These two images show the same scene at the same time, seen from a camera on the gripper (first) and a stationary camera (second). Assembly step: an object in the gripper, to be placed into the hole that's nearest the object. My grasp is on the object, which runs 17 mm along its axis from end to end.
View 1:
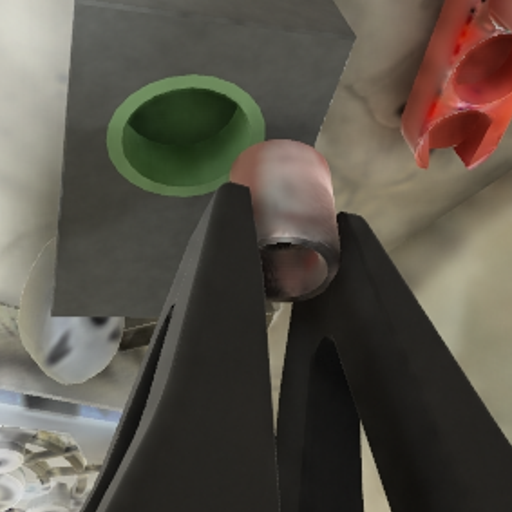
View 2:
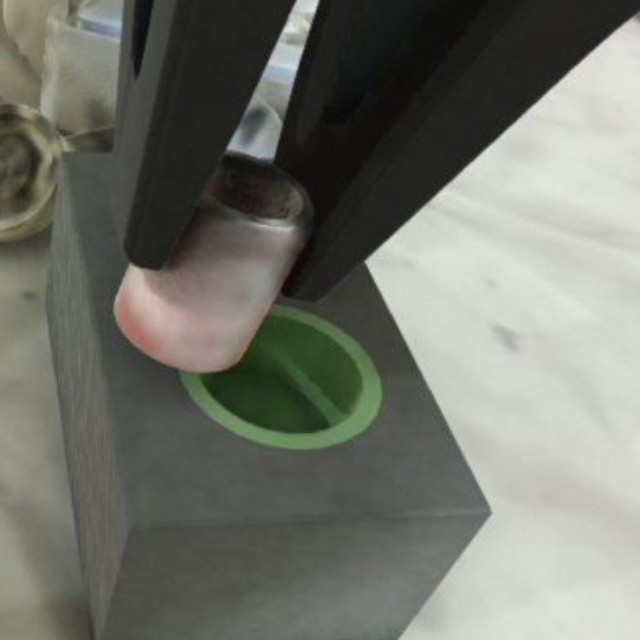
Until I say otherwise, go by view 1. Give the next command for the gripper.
Swing the object's back end 10 degrees right, pivoting on its leading end. Shift the object 1.1 cm left and 0.5 cm to the near side. Then slide it straight in.
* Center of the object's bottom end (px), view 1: [279, 177]
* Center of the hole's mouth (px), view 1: [187, 140]
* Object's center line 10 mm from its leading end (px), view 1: [282, 230]
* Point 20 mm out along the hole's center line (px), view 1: [205, 244]
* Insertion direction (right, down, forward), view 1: [-0.17, -0.64, 0.75]
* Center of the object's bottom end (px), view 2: [180, 324]
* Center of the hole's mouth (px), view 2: [279, 370]
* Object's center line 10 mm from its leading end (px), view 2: [216, 245]
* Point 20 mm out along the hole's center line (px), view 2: [336, 221]
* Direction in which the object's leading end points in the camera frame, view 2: [-0.29, 0.72, 0.63]
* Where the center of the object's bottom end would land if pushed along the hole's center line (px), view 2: [168, 370]
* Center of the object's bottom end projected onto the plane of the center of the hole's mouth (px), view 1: [269, 147]
